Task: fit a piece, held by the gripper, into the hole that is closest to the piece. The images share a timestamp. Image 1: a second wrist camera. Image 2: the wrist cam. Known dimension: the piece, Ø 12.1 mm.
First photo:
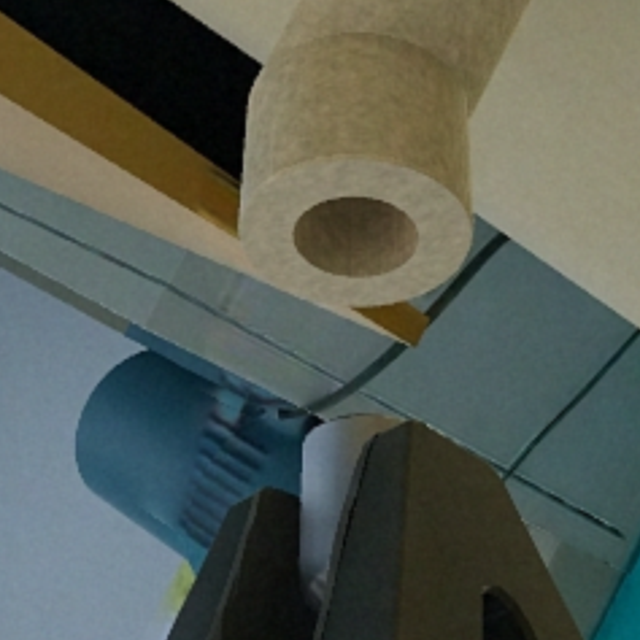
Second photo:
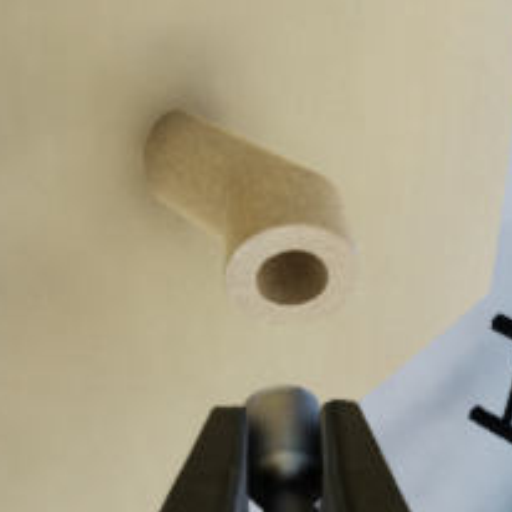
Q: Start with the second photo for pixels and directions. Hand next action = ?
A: Move the piece 0.004 m right and 0.002 m toward the camera. Then slide it straight in.
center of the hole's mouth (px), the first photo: [355, 238]
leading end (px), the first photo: [369, 442]
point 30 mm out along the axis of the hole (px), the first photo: [352, 494]
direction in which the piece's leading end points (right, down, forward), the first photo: [0.01, -0.81, 0.58]
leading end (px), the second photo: [280, 407]
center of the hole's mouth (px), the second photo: [292, 278]
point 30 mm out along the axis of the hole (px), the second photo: [307, 413]
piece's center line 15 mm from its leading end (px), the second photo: [287, 490]
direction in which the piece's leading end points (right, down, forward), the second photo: [-0.07, -0.47, 0.88]
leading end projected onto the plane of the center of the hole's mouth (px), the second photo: [270, 288]
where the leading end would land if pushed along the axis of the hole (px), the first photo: [370, 213]
